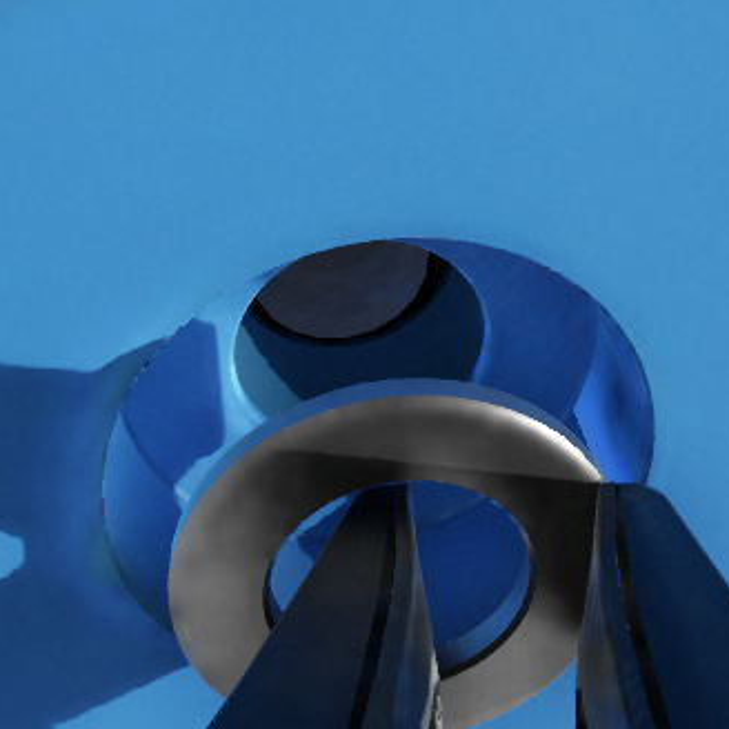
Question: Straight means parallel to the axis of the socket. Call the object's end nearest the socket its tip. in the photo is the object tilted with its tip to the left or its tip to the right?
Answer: right

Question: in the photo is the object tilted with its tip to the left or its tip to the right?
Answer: right

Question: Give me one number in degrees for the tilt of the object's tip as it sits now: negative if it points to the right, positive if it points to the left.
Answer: -3°
